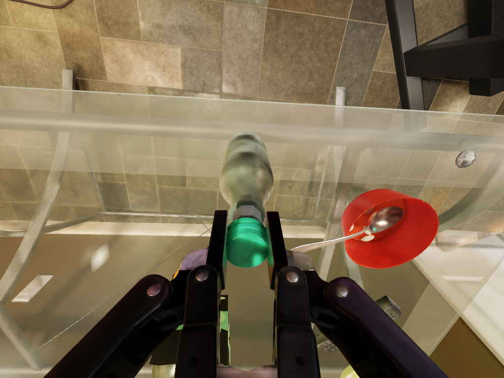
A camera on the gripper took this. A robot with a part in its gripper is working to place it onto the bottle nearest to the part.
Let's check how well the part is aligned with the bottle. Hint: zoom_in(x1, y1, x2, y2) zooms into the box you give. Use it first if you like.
zoom_in(180, 160, 280, 260)
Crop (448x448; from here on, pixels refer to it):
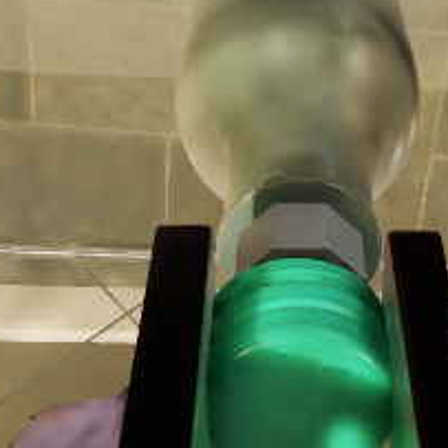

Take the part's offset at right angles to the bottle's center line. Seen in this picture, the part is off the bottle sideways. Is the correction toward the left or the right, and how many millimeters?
Toward the right, 0.7 mm

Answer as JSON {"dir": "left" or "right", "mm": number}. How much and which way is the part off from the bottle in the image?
{"dir": "left", "mm": 0.7}

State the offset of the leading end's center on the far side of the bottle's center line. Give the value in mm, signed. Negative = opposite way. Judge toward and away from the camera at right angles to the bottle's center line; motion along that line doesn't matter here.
-1.6

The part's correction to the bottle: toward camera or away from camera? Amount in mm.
Away from camera, 1.6 mm.

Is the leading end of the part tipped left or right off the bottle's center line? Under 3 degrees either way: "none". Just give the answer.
none

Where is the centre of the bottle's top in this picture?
[300, 303]

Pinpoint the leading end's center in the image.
[295, 333]

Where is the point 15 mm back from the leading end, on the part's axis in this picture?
[297, 413]

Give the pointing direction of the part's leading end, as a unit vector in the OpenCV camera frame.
[-0.05, -0.47, 0.88]

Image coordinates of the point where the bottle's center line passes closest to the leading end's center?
[300, 343]

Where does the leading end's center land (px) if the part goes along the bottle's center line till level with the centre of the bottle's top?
[294, 294]
